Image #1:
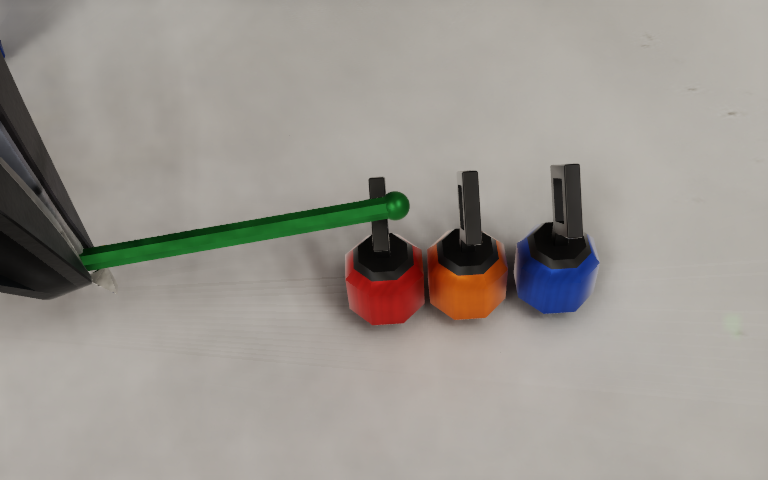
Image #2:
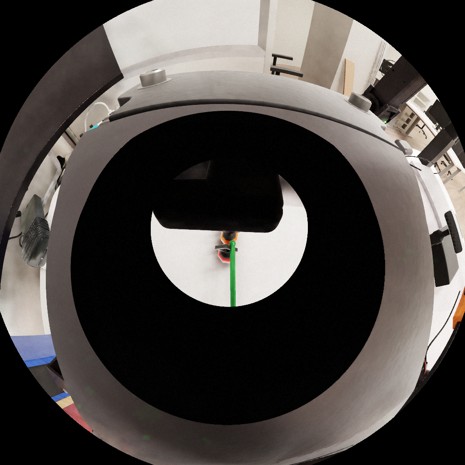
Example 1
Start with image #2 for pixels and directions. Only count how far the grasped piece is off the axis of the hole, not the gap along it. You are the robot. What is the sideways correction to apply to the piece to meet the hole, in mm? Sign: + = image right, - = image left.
-4.0 mm

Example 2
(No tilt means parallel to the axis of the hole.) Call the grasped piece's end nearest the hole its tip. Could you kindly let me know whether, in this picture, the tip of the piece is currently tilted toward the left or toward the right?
The tip is tilted toward the left.

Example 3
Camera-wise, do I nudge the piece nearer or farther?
farther

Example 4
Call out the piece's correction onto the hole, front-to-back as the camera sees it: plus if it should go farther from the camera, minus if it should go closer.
+7.0 mm

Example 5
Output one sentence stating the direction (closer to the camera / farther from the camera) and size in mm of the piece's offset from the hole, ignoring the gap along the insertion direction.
The piece is 7.0 mm closer to the camera.
